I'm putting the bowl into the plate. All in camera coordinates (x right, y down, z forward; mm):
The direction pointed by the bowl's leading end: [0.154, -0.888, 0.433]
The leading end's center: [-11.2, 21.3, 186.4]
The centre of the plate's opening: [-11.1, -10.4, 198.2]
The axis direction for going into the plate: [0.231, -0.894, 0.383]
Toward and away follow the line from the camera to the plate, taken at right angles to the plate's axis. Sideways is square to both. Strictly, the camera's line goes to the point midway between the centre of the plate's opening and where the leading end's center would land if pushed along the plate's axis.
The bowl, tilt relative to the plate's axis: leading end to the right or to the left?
Left

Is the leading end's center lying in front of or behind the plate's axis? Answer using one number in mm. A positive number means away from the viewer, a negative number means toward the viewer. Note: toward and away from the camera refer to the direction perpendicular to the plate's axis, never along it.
0.4

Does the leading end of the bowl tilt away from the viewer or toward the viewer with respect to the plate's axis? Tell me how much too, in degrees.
Away, 3°

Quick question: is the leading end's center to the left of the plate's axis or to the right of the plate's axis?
Right
